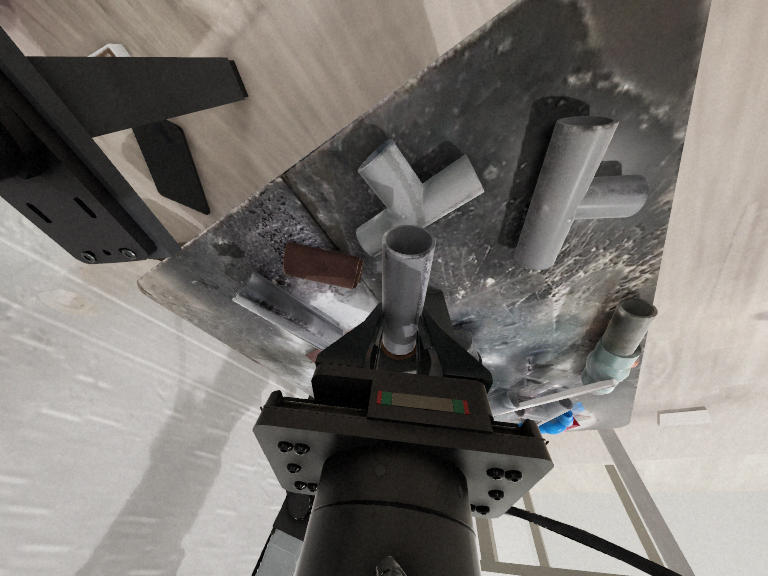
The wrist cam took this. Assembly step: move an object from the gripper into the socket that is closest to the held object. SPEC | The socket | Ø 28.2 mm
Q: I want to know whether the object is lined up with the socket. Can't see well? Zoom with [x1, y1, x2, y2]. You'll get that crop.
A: [270, 230, 450, 410]
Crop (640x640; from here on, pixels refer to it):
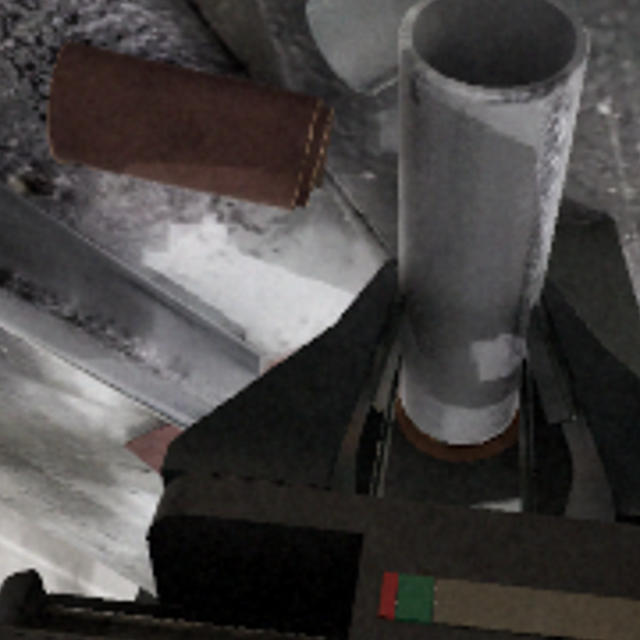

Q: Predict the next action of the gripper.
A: Tilt the object's tail end 13 degrees left and 9 degrees farther from the camera, pivoting on its leading end. Shift the object 1.4 mm right and 4.5 mm farther from the camera. Then slide it straight in.
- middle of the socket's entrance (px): (468, 394)
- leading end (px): (460, 389)
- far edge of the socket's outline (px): (452, 349)
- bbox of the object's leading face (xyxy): [400, 339, 520, 445]
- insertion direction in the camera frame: [0.25, 0.72, 0.65]
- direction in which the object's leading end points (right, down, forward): [0.00, 0.67, 0.74]
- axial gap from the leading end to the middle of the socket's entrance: 8.6 mm
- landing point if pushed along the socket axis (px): (467, 411)
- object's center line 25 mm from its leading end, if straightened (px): (435, 318)
